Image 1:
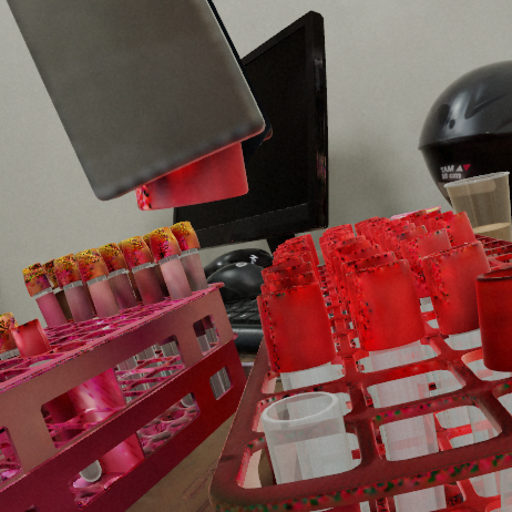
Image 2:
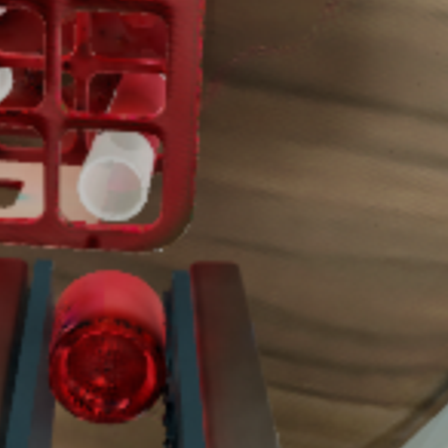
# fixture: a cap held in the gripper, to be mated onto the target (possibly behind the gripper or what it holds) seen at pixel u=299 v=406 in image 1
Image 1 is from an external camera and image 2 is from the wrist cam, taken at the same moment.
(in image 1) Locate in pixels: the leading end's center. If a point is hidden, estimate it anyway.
(193, 201)
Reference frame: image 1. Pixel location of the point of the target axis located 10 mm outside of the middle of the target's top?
(284, 338)
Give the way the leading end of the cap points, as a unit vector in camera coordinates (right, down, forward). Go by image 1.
[0.17, 0.96, 0.23]
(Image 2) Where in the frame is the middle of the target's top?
(112, 189)
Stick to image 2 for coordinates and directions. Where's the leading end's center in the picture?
(109, 321)
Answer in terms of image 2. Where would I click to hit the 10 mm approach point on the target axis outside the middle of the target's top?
(105, 212)
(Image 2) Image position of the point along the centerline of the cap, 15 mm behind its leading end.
(106, 370)
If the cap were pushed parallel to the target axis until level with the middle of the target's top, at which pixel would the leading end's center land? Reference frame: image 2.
(129, 229)
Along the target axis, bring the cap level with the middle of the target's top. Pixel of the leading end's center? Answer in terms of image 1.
(250, 422)
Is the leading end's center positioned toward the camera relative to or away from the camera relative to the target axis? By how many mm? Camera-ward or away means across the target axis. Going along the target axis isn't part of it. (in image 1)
Toward, 1.9 mm
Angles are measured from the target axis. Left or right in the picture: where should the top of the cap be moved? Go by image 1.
Left
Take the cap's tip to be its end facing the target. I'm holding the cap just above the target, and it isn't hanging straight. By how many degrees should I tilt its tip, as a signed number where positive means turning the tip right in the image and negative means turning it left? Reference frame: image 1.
6°
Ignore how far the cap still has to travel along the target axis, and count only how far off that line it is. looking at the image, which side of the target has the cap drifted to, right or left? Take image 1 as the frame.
left
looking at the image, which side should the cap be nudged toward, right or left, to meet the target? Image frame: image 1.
right
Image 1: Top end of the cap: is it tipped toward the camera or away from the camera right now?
toward
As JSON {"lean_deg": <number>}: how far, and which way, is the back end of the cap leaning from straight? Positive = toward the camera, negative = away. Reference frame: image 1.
{"lean_deg": 6}
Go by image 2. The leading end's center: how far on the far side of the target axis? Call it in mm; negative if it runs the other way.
6.0
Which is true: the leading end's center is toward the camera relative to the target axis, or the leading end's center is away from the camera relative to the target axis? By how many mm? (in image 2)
Away, 6.0 mm
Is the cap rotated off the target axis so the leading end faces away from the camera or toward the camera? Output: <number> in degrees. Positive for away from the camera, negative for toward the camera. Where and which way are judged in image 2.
7
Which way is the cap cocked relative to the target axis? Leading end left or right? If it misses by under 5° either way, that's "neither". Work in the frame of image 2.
neither
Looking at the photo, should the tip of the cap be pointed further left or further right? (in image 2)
It should be pointed further right.
